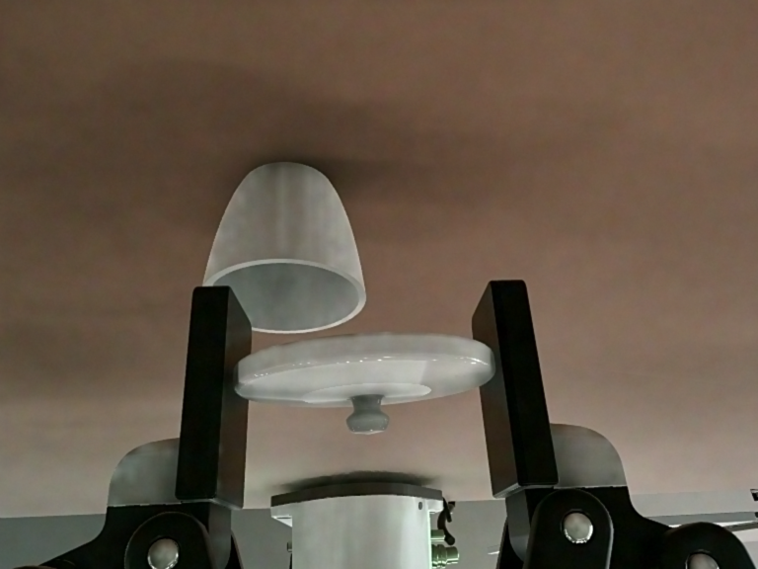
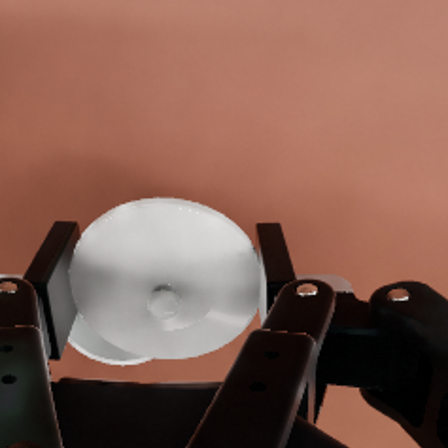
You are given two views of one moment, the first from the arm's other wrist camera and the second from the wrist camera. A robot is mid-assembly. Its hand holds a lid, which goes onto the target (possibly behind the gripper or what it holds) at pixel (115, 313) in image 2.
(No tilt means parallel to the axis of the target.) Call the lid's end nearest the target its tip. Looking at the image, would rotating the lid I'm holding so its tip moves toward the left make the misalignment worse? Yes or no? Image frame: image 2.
Yes
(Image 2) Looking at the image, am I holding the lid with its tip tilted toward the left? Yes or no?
Yes
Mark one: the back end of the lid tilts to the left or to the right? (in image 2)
right
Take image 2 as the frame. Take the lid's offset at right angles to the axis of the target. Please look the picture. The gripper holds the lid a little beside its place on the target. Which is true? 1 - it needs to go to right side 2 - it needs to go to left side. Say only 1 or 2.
2
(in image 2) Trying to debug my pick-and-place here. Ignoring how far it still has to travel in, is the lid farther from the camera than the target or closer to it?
Closer
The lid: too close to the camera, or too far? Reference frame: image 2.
Too close
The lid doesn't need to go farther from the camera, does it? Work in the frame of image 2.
Yes, it does.
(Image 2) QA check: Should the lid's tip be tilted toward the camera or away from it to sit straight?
The tip should be tilted 8° away from the camera.
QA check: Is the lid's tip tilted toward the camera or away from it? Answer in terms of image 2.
The tip is tilted 8° toward the camera.
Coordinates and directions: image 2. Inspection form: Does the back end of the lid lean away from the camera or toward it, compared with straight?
The back end leans 8° away from the camera.
